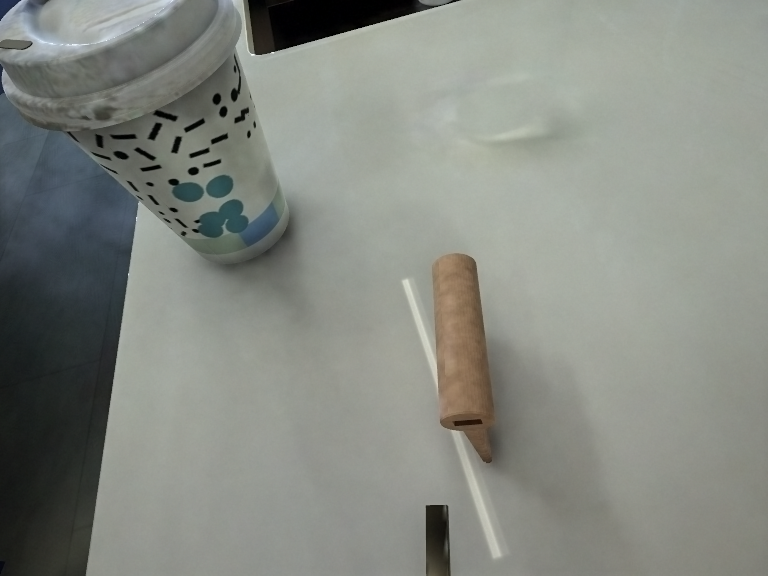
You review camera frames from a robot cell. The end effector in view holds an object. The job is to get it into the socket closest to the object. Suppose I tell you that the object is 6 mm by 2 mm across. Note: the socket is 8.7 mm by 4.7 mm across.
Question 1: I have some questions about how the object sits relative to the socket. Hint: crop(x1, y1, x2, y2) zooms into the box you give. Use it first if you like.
crop(330, 366, 540, 576)
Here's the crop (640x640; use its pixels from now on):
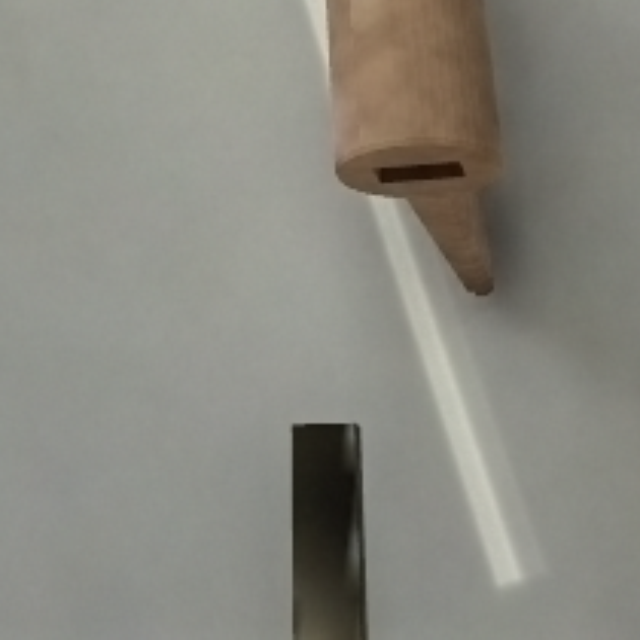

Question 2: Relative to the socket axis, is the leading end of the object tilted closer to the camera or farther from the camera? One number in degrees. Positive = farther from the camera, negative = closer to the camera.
2

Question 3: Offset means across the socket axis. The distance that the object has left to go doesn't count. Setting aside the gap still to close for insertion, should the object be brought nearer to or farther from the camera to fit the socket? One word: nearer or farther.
farther
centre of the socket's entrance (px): (419, 172)
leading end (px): (326, 426)
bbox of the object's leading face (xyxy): [290, 423, 361, 428]
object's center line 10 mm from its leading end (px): (328, 553)
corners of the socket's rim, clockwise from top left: (371, 168), (460, 161), (466, 176), (380, 183)
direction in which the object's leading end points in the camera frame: [0.05, -0.80, 0.60]
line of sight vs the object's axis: 79°
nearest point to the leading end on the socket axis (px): (441, 430)
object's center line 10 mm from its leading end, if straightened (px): (331, 553)
